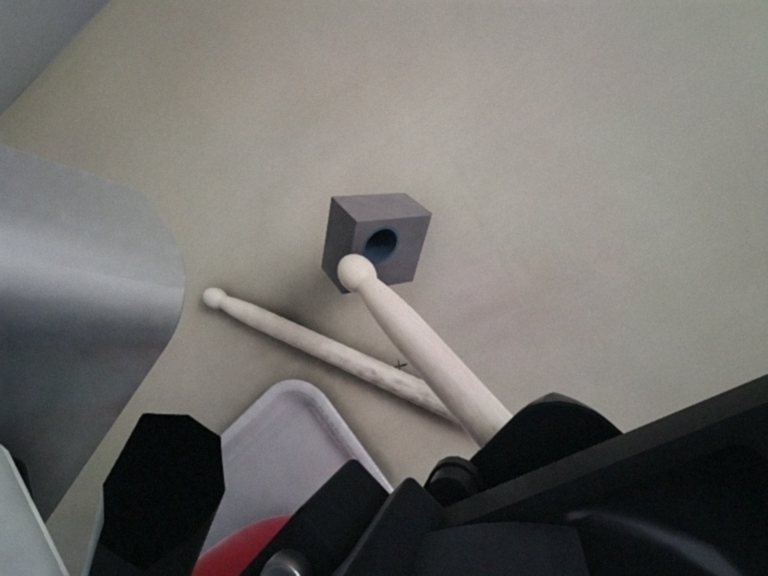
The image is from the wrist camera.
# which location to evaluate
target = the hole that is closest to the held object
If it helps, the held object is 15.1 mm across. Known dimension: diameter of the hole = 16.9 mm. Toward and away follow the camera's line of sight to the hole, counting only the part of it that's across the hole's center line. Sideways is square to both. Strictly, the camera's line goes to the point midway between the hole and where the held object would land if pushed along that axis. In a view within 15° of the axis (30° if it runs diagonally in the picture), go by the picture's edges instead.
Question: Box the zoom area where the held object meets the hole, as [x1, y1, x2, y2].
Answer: [260, 180, 440, 360]
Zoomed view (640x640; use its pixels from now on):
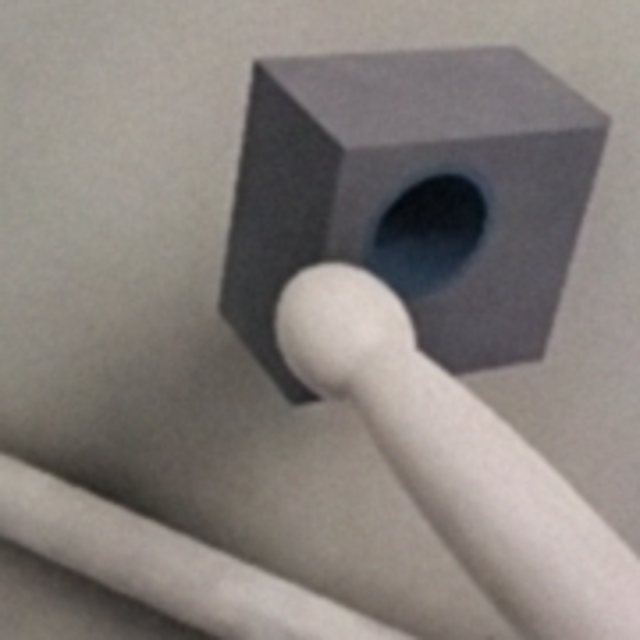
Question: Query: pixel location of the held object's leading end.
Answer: [302, 286]
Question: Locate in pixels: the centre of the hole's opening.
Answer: [430, 232]
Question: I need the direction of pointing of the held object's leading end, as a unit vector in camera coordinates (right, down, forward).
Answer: [-0.57, -0.62, 0.54]
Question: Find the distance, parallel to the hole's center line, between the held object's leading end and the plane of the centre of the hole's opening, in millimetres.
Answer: 2.9 mm
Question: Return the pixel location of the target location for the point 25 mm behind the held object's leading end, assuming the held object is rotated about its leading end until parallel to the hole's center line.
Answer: [404, 404]
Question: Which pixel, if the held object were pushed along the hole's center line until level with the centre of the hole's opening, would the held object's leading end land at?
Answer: [291, 273]
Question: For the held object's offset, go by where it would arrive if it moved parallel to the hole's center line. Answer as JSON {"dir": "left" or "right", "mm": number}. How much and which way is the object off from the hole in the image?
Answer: {"dir": "left", "mm": 16.3}
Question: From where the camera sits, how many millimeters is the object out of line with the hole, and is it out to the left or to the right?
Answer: 16.3 mm, to the left
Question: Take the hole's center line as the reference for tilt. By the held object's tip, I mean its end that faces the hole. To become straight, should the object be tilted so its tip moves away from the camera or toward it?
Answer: It should be tilted so its tip moves away from the camera.
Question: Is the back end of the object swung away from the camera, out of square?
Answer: Yes
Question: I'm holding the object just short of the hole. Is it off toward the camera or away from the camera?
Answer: It's off toward the camera.
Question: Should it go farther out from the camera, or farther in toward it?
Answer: Farther out from the camera, 11.5 mm.
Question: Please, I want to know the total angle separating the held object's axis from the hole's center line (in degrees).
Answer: 7
